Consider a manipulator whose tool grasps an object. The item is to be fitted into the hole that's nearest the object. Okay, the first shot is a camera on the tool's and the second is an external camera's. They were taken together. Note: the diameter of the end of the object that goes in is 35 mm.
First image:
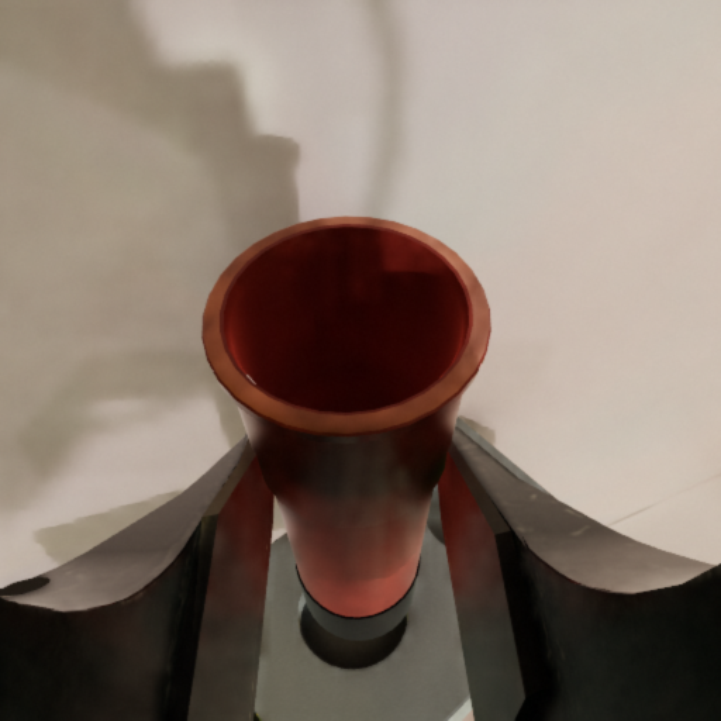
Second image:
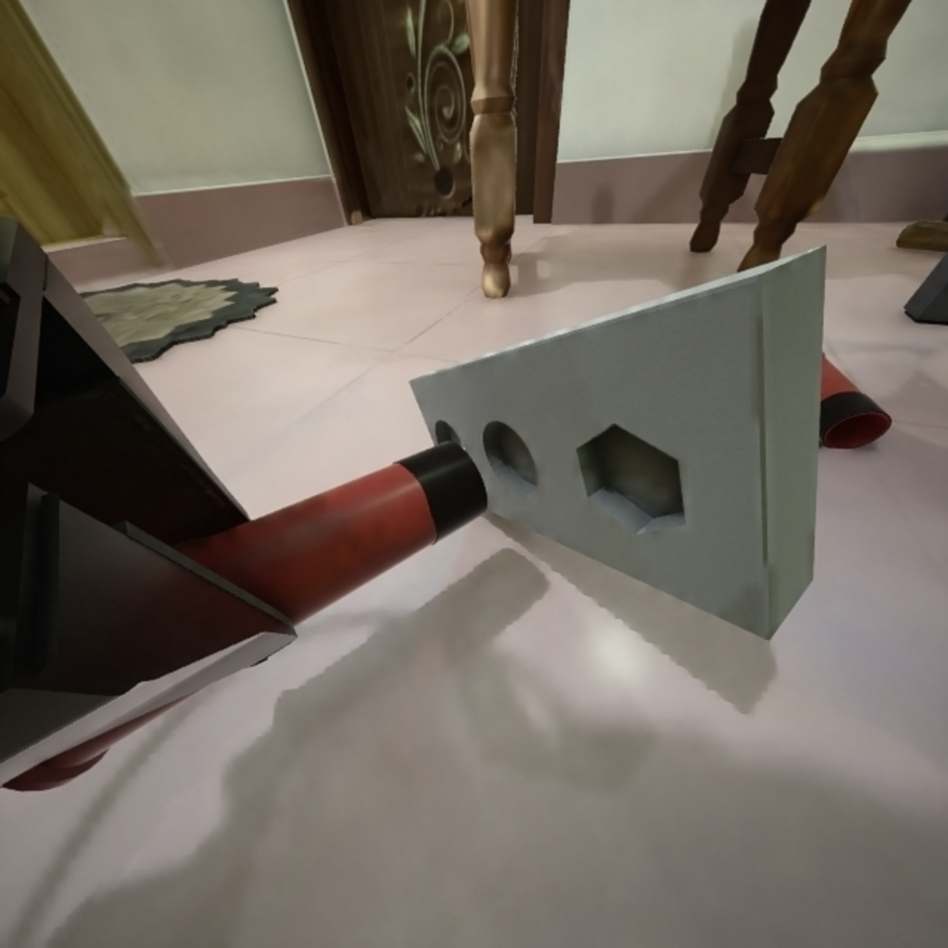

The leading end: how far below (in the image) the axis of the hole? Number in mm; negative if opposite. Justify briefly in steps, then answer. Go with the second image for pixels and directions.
Leading end at [462, 479], hole at [507, 459]
Gap along the axis ≈ 22.9 mm
Pushed straight in, it lands at [504, 456]
Its miss has a component of 4.9 px up in the image
Scale that way ≈ 2.22 px/mm
Offset = 4.9 / 2.22 = 2.2 mm
Final answer: -2.2
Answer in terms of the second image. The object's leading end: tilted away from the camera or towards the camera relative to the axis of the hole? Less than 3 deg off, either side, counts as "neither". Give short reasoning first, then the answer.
If it were straight, the object would be seen about 70° from end-on
It's seen about 66° from end-on
Its tail end leans 70 - 66 = 4° towards the camera, so its leading end points away from the camera
Final answer: away
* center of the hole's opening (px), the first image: [352, 611]
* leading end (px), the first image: [359, 582]
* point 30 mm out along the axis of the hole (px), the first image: [350, 573]
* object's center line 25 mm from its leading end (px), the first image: [357, 552]
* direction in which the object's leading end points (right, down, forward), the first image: [0.01, 0.61, 0.80]
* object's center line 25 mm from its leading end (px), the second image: [410, 505]
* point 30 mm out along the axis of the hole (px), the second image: [452, 491]
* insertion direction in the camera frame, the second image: [0.81, -0.45, 0.38]
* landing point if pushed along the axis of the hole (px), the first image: [360, 611]
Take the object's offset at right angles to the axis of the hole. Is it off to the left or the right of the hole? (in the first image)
right
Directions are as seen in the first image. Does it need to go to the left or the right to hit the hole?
left
